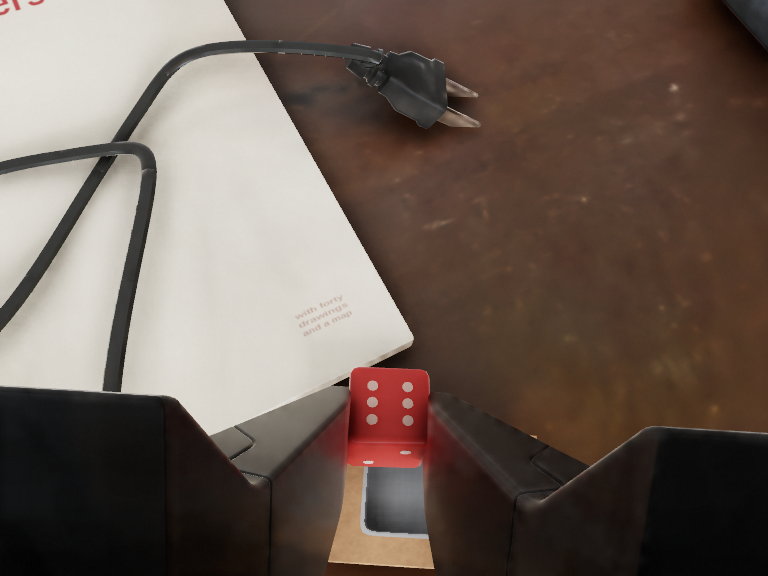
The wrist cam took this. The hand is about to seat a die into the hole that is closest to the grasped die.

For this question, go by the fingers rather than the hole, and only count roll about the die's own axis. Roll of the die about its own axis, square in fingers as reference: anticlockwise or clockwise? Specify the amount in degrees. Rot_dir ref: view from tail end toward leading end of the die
2° anticlockwise

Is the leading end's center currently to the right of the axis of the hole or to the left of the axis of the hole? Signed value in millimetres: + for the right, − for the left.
-5.9

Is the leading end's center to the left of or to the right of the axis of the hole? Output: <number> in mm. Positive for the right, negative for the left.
-5.9

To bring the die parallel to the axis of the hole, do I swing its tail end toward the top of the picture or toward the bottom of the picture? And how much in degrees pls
11° down

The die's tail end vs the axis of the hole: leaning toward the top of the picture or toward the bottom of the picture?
Up

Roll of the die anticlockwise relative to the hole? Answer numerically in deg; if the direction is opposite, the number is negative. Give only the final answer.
2

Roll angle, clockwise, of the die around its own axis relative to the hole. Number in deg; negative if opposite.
-2

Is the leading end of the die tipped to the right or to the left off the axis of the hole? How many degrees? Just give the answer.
1° left

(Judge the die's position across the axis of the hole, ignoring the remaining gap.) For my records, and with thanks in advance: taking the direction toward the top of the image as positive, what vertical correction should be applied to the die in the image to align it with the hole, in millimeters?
-9.4 mm
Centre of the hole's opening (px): x=403, y=492
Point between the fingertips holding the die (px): x=380, y=420
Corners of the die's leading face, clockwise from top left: x=348, y=395, x=420, y=398, x=421, y=470, x=345, y=467
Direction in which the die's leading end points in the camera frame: [-0.07, 0.55, 0.83]

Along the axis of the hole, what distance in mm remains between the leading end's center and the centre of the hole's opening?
Unclear when looking along the axis: probably 21 to 36 mm. A side view would help.
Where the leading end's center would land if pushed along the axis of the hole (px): x=377, y=448
